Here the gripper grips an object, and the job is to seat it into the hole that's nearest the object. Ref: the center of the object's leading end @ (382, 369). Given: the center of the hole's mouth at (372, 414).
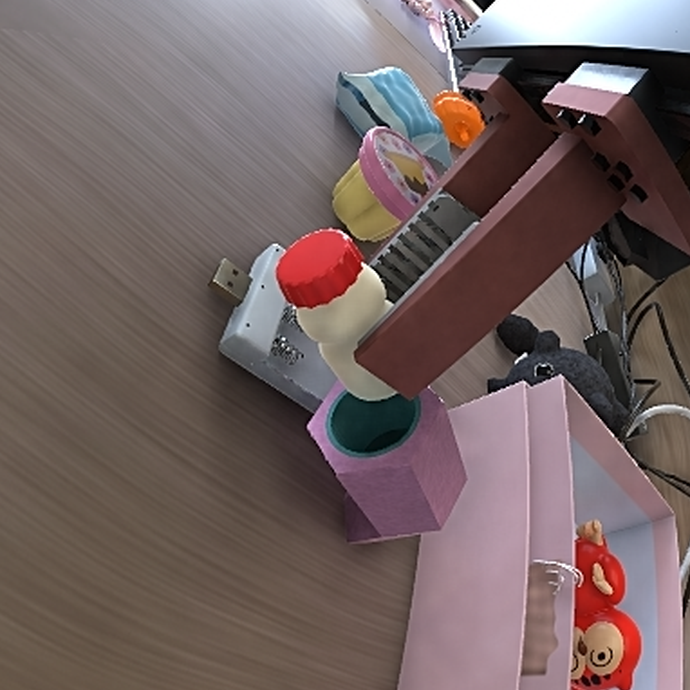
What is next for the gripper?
Tilt the object's tail end 5.1 deg right, pivoting on its leading end. Shift the object 8 mm left and 10 mm closer to the camera. Then push it straight in.
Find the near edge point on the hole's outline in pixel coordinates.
(387, 448)
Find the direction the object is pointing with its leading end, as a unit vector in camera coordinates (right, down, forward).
[0.48, 0.63, 0.62]
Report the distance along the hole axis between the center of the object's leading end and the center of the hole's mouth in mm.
4 mm
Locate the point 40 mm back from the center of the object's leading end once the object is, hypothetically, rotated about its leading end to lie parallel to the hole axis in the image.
(333, 263)
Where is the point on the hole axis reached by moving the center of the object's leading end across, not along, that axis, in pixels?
(368, 407)
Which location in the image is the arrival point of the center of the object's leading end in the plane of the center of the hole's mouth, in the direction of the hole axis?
(386, 377)
